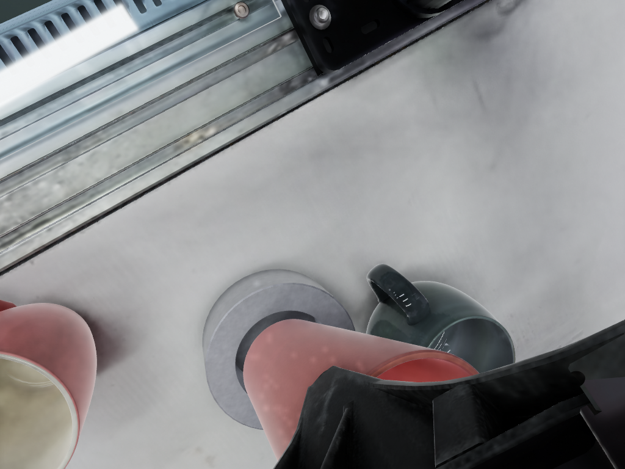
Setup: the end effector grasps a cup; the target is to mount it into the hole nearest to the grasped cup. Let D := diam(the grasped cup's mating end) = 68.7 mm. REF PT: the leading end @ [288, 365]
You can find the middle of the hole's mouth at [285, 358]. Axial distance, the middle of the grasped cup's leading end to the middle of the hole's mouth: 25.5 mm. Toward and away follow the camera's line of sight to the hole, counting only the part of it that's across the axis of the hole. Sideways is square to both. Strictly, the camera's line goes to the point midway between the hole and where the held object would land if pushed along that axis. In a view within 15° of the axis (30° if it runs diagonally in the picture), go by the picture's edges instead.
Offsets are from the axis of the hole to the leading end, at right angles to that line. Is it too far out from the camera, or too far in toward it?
Too far in toward the camera, 9.1 mm.
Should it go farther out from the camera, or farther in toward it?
Farther out from the camera, 9.1 mm.
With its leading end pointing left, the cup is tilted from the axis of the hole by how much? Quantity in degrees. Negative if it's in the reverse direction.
10
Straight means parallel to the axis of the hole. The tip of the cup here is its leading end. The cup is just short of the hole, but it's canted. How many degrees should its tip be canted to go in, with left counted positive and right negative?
-10°
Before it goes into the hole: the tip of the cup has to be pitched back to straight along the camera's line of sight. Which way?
Toward the lens
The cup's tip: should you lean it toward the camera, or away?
toward
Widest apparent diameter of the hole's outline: 102 px
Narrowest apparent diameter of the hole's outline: 89 px
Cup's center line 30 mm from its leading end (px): [307, 380]
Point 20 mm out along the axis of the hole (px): [292, 371]
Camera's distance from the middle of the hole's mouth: 31.3 cm
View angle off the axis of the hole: 29°
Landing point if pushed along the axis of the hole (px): [279, 349]
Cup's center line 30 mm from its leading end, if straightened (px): [300, 388]
